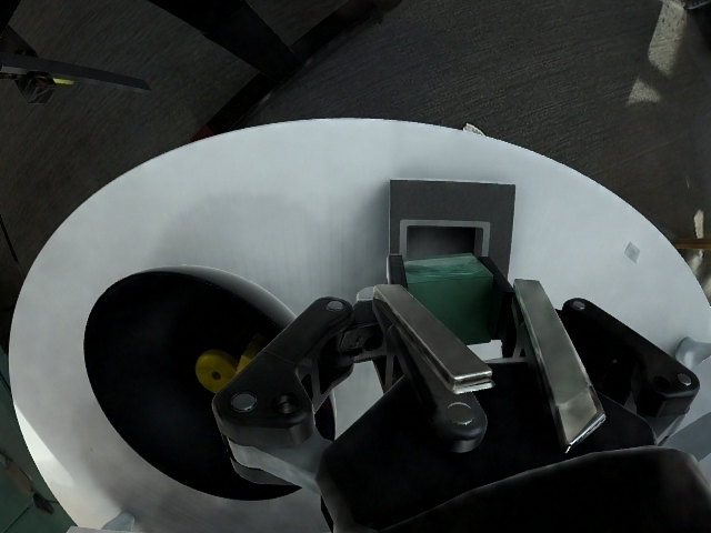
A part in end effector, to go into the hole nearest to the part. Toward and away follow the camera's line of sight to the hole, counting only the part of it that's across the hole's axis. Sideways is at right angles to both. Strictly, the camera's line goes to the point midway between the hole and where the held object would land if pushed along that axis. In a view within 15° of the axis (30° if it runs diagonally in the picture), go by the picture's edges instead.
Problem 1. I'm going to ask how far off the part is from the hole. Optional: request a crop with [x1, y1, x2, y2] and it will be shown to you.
[320, 160, 480, 320]
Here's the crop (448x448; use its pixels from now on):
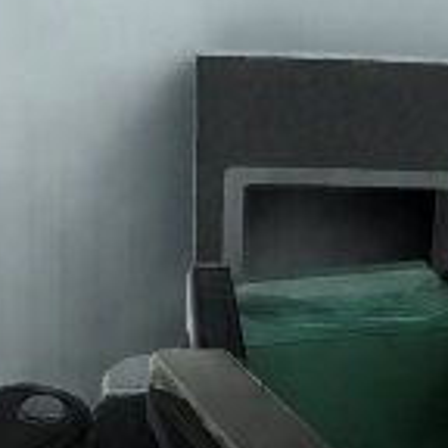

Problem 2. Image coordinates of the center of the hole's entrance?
[348, 277]

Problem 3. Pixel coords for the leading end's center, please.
[324, 352]

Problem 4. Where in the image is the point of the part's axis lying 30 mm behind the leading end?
[356, 418]

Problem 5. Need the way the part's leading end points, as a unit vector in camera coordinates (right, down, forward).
[0.04, -0.28, 0.96]

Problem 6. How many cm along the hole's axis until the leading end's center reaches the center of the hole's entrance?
2.40 cm

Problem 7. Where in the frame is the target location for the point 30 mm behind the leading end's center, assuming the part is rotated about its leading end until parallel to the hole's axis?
[349, 419]

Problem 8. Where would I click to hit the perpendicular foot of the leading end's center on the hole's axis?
[369, 314]

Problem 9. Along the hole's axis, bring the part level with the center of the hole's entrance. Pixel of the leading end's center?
[308, 311]

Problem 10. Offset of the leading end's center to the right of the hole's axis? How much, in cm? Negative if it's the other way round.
-1.01

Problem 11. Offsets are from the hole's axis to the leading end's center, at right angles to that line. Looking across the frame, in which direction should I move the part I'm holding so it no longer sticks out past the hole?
To the right.

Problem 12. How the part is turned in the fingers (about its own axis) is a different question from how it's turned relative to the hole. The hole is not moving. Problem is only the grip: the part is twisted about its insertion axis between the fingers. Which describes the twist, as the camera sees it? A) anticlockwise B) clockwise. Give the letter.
A

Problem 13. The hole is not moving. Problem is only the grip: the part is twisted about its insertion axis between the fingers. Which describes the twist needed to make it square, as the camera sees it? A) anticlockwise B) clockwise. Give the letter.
B

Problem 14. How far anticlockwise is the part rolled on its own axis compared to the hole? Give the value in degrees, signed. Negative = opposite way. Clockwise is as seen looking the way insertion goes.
5.4

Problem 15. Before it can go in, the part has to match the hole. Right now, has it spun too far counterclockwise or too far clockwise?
counterclockwise

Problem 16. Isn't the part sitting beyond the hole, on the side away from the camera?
Yes

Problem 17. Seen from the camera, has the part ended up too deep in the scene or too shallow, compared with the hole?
Too deep
